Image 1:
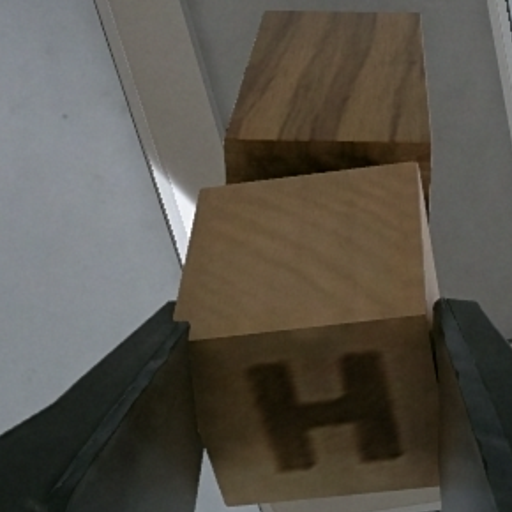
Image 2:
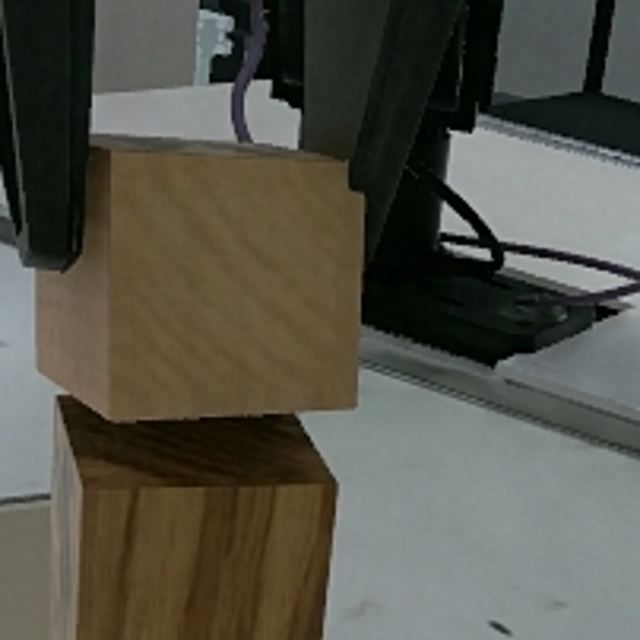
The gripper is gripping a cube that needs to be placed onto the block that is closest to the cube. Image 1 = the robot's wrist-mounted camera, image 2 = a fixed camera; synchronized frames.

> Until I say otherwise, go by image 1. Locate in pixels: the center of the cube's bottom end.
[326, 257]

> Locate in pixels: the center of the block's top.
[327, 232]

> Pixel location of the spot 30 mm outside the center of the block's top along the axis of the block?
[316, 353]

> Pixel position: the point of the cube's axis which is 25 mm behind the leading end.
[319, 390]

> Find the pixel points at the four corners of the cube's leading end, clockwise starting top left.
[198, 186], [417, 159], [443, 322], [245, 344]

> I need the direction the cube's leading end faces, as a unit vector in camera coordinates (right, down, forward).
[0.01, -0.58, 0.82]

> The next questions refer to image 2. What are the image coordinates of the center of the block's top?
[193, 436]

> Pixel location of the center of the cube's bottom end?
[195, 391]

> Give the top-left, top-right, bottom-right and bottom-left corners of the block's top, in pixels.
[52, 391], [286, 393], [341, 484], [81, 489]

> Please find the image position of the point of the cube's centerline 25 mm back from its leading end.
[198, 184]

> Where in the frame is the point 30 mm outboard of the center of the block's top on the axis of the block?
[209, 199]

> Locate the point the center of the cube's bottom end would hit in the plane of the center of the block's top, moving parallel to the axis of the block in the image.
[192, 434]

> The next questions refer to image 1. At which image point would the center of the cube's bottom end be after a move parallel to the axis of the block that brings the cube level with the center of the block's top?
[328, 237]

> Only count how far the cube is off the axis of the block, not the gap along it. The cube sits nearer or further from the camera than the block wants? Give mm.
Further, 0.8 mm.

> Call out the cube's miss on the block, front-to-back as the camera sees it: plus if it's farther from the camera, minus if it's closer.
+0.8 mm

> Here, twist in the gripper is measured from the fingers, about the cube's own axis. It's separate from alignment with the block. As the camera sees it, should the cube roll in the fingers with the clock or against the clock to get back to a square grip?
with the clock

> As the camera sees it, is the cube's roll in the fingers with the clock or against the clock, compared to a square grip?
against the clock

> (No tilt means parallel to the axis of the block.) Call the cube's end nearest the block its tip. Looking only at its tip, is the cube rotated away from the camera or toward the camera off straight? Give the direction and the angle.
Toward the camera, 10°

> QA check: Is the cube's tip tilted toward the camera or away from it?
The tip is tilted 10° toward the camera.

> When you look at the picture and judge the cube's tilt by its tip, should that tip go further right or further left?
The tip should go further right.

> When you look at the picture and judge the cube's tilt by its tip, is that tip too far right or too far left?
The tip is too far left.

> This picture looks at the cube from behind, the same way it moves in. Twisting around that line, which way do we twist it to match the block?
Clockwise.

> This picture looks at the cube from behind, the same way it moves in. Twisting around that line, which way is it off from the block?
Counterclockwise.
